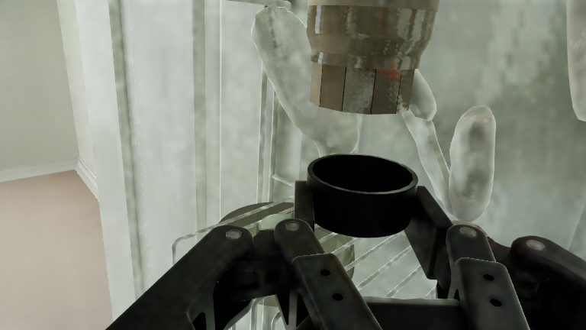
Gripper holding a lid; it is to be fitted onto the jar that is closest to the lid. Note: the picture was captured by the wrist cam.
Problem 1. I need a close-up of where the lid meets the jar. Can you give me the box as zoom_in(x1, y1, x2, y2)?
zoom_in(260, 30, 470, 240)
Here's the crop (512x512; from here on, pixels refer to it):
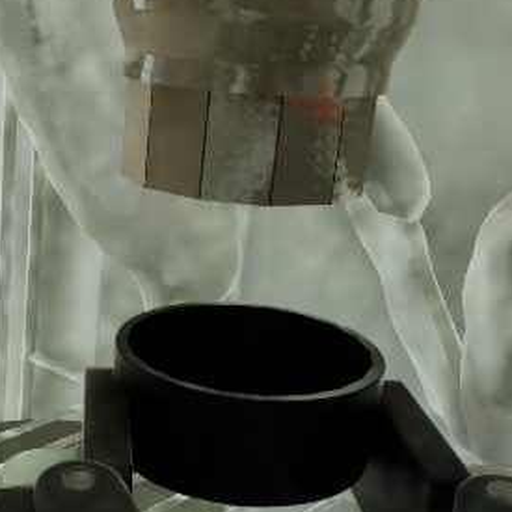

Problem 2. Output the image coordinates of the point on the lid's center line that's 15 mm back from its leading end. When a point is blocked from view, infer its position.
(239, 424)

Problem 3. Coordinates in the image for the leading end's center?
(247, 344)

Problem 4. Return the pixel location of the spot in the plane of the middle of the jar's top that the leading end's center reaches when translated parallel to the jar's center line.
(267, 189)

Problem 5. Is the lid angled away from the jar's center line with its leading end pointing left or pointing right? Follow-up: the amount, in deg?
Left, 1.2 deg

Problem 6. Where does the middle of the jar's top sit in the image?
(240, 180)

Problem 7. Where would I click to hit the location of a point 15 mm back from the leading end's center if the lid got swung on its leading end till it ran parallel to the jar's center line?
(237, 424)

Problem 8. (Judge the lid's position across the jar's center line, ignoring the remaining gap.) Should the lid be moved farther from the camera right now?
Yes
